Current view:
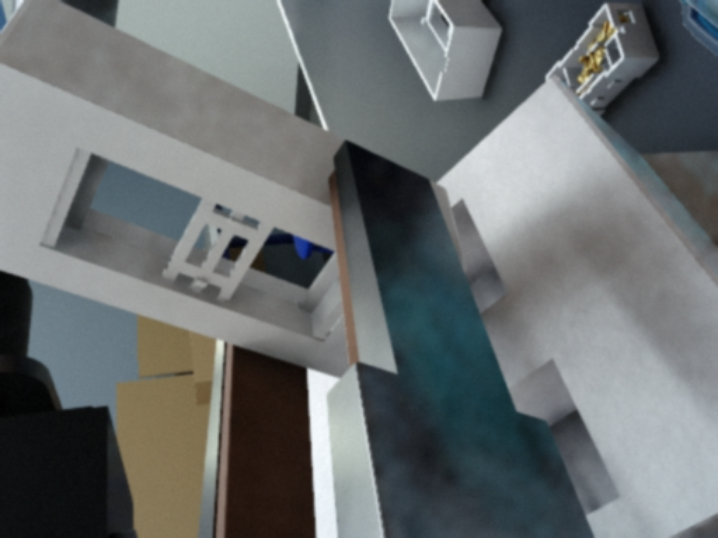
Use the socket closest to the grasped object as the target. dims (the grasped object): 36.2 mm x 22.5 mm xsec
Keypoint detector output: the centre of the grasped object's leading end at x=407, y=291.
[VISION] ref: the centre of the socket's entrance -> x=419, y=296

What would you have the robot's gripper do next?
Tilt the grasped object's back end 19 degrees towards the camera, pivoting on its leading end. Turn it 3 degrees clockwise, as seen from its back end. Shift the grasped object 9 mm away from the camera. Then slide it straight in.

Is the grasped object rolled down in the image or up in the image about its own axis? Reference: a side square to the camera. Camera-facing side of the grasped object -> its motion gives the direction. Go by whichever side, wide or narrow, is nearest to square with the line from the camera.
down

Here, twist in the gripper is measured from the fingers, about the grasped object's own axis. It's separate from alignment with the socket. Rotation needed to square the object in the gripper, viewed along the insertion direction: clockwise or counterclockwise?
Clockwise

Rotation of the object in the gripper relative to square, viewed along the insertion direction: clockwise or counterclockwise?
Counterclockwise

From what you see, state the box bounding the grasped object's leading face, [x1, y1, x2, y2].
[354, 190, 477, 391]

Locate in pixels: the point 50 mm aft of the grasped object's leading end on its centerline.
x=158, y=192

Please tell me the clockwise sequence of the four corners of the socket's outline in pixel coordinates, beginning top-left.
x=344, y=302, x=462, y=197, x=513, y=288, x=377, y=393

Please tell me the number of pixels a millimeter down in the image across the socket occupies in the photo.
4.6

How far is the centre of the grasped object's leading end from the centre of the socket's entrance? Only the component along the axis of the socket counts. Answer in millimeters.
14 mm

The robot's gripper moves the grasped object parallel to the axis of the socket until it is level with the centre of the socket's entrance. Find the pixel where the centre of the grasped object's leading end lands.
x=449, y=307

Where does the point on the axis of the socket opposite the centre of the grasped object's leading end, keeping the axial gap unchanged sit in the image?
x=377, y=281
